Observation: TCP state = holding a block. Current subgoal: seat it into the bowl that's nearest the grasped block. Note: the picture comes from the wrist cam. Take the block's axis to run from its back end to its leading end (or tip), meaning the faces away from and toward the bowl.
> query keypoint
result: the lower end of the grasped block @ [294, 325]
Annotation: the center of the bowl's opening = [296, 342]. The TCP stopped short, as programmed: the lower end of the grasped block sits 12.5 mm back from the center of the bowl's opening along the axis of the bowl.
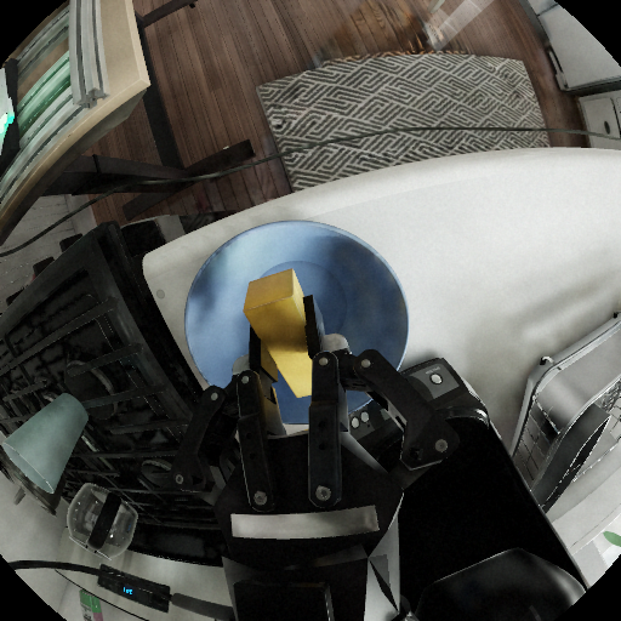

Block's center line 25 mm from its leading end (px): [295, 354]
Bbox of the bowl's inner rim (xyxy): [187, 225, 406, 422]
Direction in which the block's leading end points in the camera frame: [-0.07, -0.62, 0.78]
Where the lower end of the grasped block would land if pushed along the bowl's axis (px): [294, 317]
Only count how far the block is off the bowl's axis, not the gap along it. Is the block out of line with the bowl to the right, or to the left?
left
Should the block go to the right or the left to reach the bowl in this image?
The right
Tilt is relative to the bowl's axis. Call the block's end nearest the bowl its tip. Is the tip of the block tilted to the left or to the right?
The tip is tilted to the left.
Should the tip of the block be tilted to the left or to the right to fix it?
The tip should be tilted to the right.
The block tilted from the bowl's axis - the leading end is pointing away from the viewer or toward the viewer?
Toward
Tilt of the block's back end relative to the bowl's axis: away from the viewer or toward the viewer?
Away
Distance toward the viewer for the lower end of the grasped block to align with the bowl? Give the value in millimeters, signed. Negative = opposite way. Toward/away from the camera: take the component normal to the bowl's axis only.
-19
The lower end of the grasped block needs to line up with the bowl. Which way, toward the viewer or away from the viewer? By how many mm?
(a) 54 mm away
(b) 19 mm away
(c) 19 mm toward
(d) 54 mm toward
b
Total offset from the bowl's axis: 19 mm
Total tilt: 16 deg
